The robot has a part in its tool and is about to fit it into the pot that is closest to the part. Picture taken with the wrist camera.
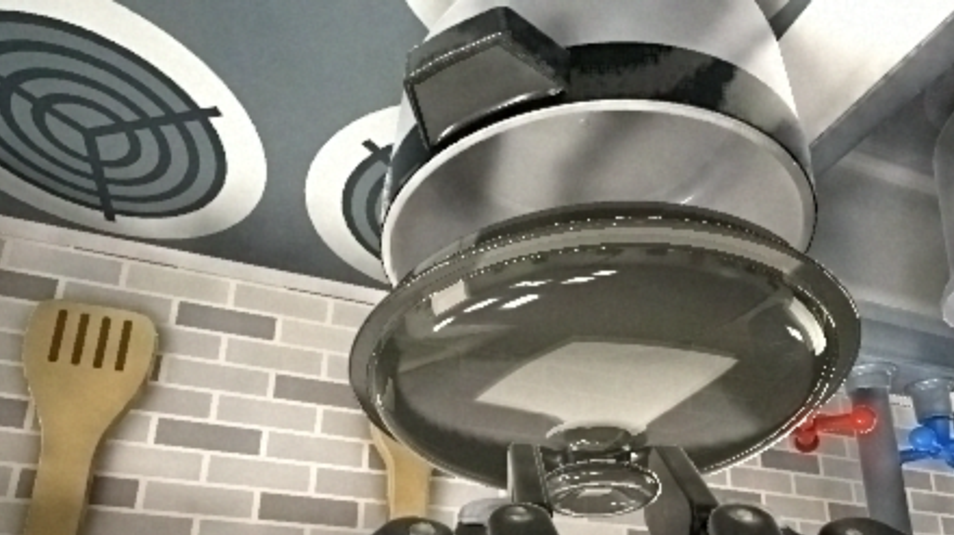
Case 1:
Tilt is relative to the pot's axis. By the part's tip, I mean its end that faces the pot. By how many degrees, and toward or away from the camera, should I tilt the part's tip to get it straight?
5 degrees, toward the camera.

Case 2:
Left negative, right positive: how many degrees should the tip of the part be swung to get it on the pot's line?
2°

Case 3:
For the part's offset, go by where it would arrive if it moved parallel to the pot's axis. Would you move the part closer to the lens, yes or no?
No

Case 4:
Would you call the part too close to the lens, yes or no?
Yes

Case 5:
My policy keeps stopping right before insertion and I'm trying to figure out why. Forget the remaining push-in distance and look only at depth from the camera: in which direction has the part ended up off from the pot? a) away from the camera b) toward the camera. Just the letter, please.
b
